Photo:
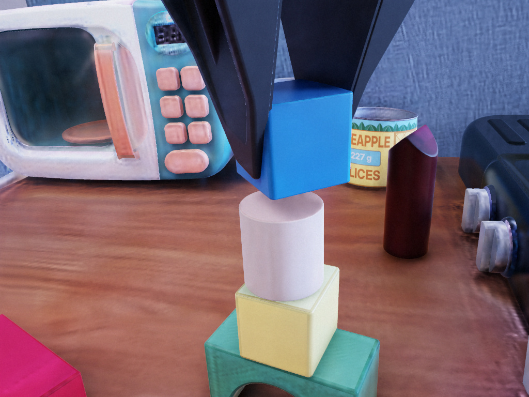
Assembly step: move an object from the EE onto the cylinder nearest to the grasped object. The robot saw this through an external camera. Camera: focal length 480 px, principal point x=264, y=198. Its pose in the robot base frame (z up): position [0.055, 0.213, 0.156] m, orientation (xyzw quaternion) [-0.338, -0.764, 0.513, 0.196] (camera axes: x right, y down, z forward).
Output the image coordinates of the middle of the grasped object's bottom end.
x=291, y=176

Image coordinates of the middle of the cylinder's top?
x=281, y=203

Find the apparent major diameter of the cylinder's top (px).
85 px

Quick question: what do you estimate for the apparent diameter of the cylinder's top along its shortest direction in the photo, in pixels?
35 px

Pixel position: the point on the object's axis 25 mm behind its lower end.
x=289, y=102

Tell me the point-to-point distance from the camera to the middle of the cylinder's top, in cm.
16.2 cm

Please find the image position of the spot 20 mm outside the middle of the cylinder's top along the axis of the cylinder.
x=279, y=146

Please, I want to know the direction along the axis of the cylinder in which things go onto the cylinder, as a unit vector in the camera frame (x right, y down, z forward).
[0.05, 0.92, 0.40]

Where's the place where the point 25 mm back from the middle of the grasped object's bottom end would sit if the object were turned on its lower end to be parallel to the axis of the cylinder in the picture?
x=289, y=102

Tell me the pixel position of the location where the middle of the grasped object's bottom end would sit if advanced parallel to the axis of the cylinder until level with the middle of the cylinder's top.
x=292, y=198

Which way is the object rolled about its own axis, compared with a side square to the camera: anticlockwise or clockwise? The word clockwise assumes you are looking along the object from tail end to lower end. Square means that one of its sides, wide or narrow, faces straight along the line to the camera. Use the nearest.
Anticlockwise

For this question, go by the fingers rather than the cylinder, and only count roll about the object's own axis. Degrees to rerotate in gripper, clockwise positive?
-9°

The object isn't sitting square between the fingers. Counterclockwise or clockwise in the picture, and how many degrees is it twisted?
Clockwise, 9°

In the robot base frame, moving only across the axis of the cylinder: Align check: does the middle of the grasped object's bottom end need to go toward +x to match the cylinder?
Yes

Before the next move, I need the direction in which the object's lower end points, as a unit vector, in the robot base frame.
[-0.01, -0.01, -1.00]

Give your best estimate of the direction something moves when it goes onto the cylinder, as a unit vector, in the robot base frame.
[0.00, 0.00, -1.00]

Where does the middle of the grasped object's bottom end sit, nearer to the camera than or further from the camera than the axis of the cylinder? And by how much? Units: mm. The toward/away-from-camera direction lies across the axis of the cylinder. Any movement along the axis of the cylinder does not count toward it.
Further, 3 mm

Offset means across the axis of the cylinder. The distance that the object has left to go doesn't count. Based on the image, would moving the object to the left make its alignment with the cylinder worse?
No

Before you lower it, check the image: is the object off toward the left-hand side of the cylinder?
No
